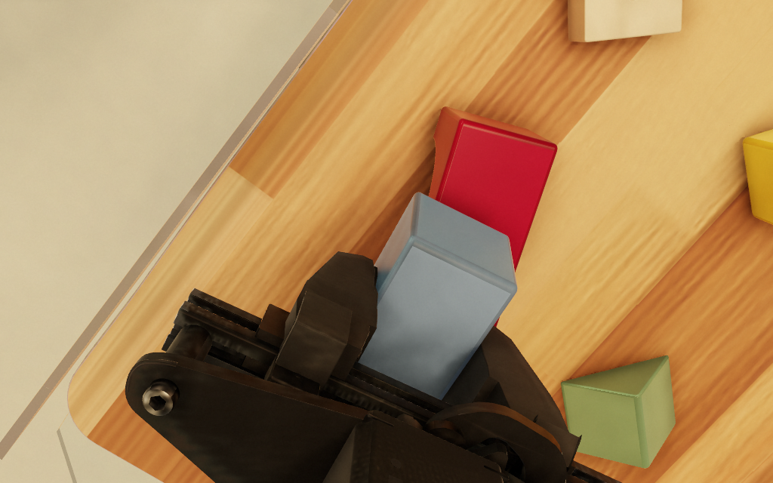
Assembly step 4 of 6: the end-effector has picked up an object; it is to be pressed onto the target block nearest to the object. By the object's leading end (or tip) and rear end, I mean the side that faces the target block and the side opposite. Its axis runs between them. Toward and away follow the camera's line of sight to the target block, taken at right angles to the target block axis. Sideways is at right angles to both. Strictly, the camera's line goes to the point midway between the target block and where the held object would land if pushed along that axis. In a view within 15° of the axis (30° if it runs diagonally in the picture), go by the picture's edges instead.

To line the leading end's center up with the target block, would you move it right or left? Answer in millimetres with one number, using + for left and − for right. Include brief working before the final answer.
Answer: Leading end at (410, 299), target block at (477, 235)
Gap along the axis ≈ 8.8 mm
Pushed straight on, it lands at (406, 287)
Its miss has a component of 88.0 px left
Scale that way ≈ 3.53 px/mm
Offset = 88.0 / 3.53 = 24.9 mm
=> -24.9
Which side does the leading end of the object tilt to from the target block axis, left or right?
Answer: right
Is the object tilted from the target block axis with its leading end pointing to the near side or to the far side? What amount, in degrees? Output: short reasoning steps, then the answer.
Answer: Leading end at (410, 299)
20 mm back along its center line: (406, 341)
If it were straight, that would be at (421, 329)
The difference has a component of 4.0 px to the far side
At about 3.69 px/mm, that's 4.0 / 3.69 = 1.1 mm
Its rear end leans asin(1.1 / 20) = 3° that way, so its leading end points to the near side
=> near side, 3°
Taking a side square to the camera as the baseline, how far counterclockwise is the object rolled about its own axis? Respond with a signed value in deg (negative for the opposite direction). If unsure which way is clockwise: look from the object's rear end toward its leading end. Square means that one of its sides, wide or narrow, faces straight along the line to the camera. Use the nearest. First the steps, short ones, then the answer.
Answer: Across its leading end, its midline runs from (366, 278) to (454, 319)
Square to the camera, that would run from (361, 293) to (460, 304)
So it's rolled about 22° clockwise
=> -22
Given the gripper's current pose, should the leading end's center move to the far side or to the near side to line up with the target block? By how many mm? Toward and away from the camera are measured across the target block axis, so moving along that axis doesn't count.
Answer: near side, 3.2 mm
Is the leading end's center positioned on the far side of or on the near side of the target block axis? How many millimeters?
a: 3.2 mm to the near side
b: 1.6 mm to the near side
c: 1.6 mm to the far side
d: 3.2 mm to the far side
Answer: d
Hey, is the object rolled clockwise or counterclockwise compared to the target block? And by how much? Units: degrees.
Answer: clockwise, 11°
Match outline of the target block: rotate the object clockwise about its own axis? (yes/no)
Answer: no
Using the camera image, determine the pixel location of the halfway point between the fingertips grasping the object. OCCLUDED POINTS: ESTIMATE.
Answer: (406, 322)
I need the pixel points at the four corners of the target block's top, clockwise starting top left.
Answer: (460, 117), (561, 145), (493, 341), (398, 320)
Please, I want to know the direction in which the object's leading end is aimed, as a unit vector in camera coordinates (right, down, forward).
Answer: [0.09, -0.45, 0.89]
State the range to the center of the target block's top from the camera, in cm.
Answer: 19.8 cm
